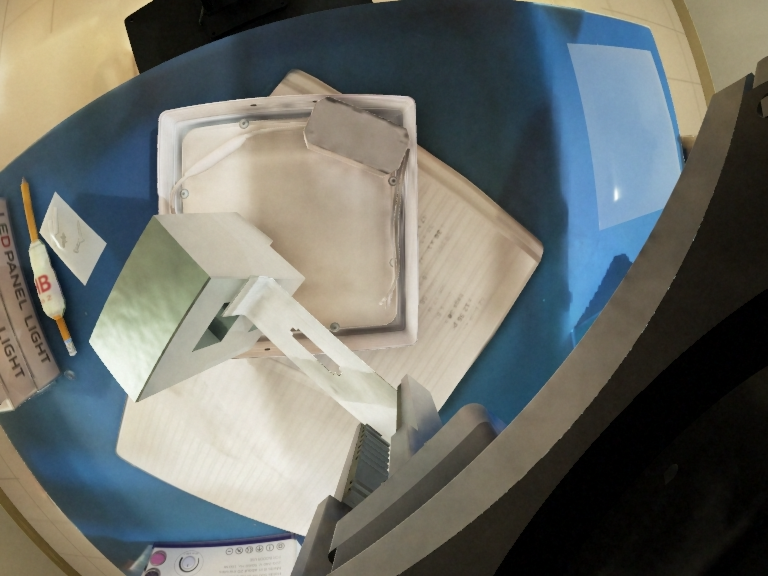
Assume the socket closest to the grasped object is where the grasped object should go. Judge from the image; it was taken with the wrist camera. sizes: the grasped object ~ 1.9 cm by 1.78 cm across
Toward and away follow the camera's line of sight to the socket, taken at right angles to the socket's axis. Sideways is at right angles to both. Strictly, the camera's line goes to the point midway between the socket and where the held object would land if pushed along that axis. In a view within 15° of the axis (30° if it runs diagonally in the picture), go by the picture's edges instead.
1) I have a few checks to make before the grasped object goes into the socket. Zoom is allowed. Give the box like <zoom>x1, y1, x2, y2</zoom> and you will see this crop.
<zoom>120, 190, 390, 460</zoom>
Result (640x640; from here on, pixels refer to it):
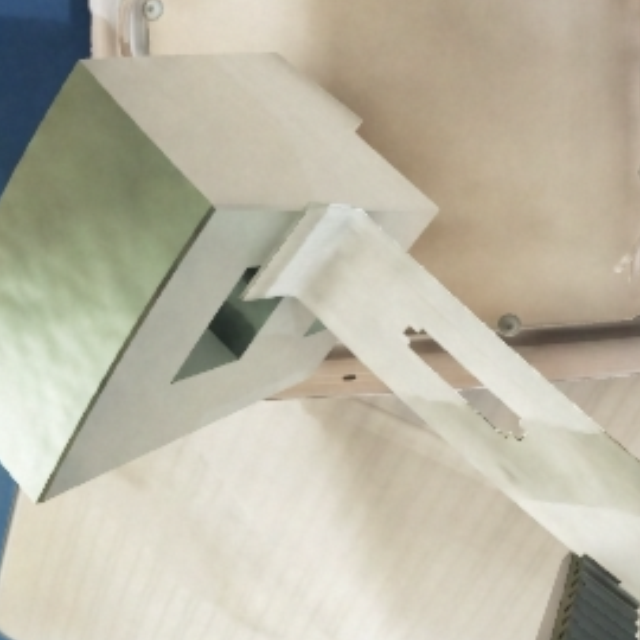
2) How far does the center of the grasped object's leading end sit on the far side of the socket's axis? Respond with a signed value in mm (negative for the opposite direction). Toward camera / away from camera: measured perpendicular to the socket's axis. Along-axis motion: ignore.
-6.1
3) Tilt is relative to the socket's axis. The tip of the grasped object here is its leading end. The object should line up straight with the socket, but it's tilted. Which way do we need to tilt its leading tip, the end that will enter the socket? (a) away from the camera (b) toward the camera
b
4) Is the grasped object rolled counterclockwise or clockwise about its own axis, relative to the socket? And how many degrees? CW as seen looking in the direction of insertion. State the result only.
counterclockwise, 1°
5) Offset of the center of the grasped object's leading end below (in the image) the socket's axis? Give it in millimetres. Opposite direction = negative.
-14.7
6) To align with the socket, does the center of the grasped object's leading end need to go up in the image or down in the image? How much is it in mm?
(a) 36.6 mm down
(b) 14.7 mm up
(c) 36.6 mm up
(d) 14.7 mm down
d
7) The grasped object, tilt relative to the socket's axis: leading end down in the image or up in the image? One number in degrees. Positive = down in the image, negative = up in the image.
-2
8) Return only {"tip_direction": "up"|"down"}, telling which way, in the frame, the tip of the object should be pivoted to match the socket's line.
{"tip_direction": "down"}
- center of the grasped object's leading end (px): (300, 249)
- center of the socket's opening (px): (242, 318)
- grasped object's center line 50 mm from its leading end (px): (533, 469)
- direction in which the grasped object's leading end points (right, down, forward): [-0.75, -0.65, 0.07]
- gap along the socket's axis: 1.2 mm
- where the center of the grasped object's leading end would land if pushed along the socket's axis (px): (295, 244)
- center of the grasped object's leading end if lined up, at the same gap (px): (247, 323)
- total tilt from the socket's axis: 3°
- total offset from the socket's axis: 15.9 mm
